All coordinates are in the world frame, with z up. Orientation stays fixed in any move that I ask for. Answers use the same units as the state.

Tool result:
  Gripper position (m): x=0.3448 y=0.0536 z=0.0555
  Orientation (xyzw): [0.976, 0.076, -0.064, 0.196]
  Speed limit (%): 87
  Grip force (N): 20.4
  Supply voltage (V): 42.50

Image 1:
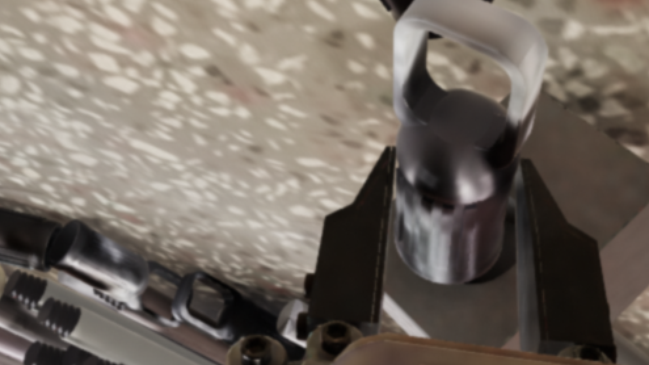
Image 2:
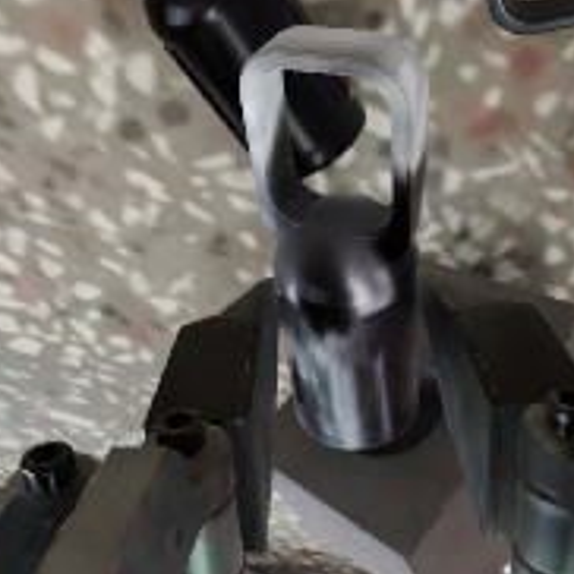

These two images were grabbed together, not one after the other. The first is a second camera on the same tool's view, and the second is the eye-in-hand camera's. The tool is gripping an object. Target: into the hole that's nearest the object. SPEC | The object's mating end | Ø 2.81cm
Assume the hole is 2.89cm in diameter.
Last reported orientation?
[0.976, 0.076, -0.064, 0.196]
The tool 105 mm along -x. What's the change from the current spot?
x=-0.1050 y=0.0000 z=0.0000
